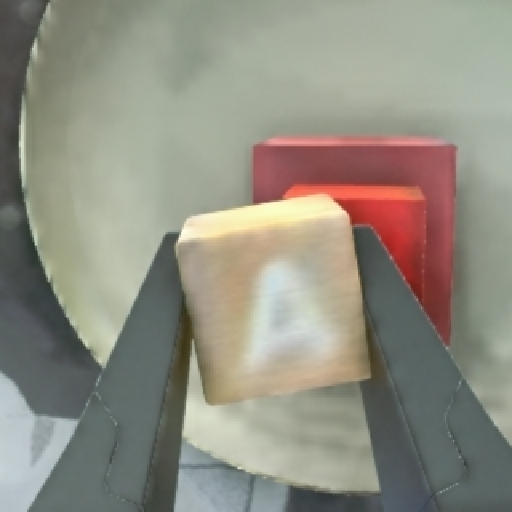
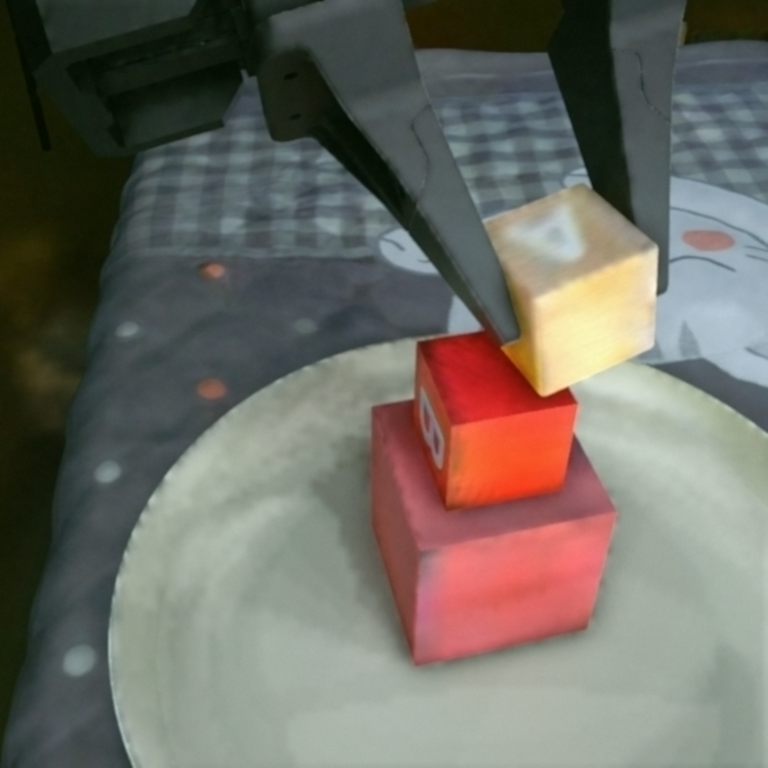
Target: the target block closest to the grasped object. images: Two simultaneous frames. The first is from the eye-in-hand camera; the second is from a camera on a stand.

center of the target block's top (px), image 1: [351, 269]
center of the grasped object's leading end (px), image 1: [268, 274]
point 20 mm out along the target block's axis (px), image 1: [349, 292]
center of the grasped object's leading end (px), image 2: [565, 336]
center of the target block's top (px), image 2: [494, 371]
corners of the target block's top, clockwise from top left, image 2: [415, 341], [533, 321], [579, 403], [451, 426]
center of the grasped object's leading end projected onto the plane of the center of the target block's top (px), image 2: [561, 360]
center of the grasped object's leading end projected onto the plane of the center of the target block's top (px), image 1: [273, 266]

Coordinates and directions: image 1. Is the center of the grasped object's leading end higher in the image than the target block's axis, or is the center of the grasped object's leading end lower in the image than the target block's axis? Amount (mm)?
0.1 mm higher

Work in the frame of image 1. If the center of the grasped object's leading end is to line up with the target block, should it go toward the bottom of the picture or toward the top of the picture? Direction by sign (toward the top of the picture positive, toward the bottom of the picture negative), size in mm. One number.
-0.1

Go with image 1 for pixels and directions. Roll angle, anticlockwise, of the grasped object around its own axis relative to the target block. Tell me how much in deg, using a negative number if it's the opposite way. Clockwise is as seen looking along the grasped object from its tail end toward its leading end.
9.5

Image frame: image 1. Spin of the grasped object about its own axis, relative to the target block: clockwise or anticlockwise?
anticlockwise

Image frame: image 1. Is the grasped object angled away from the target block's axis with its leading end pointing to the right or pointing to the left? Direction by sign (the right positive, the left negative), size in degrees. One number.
-9.7

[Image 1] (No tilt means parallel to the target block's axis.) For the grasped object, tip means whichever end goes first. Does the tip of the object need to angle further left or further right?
Further right

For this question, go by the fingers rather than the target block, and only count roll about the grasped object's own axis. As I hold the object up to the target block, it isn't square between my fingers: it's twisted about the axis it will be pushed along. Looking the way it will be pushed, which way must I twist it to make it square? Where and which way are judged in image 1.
Clockwise

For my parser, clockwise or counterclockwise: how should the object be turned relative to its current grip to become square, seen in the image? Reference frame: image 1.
clockwise

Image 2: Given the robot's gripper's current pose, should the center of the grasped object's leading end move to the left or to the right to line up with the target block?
left

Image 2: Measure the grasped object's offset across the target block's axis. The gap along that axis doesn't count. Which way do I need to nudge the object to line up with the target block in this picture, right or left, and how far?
Left, 15.0 mm
